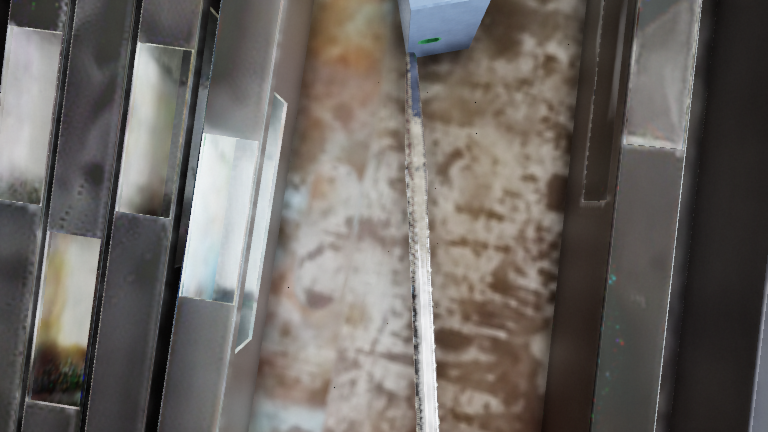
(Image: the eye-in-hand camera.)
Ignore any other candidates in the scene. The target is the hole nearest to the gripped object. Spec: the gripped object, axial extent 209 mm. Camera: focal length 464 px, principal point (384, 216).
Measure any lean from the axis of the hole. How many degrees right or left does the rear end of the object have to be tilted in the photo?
5° right.
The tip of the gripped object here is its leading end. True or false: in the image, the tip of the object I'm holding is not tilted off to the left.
True
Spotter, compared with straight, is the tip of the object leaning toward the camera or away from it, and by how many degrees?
Away from the camera, 21°
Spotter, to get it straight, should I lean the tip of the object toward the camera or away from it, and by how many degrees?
Toward the camera, 21°
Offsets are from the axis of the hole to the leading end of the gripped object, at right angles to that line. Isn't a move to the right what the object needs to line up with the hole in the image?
Yes
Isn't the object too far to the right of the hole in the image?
No
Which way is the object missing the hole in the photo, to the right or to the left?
It's missing it to the left.
